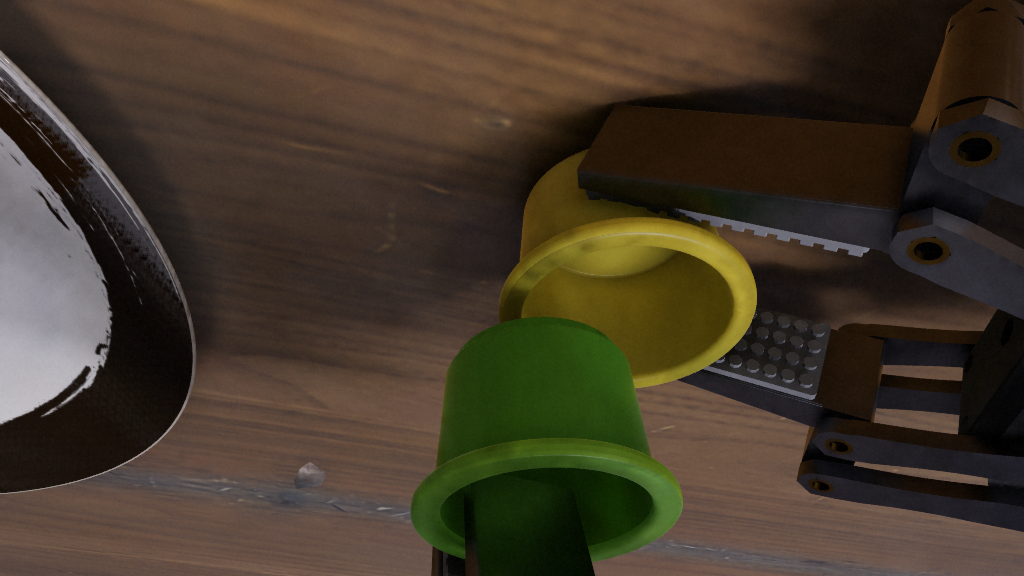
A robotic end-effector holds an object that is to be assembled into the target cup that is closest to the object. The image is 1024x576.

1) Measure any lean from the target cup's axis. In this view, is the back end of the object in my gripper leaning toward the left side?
No
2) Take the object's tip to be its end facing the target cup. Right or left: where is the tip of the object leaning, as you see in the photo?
left
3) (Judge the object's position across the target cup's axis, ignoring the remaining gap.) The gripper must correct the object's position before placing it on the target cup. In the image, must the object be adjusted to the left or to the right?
To the right
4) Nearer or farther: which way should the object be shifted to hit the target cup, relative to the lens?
Nearer
